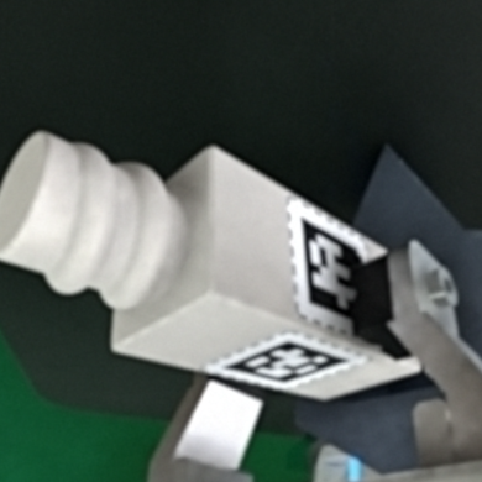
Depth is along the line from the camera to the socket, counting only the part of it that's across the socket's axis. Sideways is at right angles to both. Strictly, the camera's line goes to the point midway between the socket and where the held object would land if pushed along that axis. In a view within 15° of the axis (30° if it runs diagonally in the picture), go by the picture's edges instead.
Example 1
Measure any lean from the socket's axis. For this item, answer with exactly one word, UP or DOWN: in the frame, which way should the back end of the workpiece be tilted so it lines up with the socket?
UP

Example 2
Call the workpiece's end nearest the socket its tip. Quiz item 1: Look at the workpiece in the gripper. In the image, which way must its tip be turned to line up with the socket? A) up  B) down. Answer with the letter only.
B

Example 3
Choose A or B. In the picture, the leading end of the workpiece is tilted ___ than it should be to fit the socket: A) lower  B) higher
B

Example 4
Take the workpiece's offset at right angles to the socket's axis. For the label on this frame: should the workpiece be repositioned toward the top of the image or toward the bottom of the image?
Top

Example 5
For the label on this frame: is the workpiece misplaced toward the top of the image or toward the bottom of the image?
Bottom

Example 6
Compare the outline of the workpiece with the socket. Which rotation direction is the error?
Counterclockwise

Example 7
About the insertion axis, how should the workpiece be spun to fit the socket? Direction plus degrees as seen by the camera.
CW 3.2°

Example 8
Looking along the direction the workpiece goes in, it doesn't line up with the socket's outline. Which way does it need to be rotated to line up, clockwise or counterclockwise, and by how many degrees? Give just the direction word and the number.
clockwise 3.2

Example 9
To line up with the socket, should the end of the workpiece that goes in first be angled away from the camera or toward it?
toward

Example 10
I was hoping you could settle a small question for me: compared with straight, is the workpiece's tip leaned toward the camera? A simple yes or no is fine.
No

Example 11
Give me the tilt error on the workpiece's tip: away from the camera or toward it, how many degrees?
Away from the camera, 3.9°
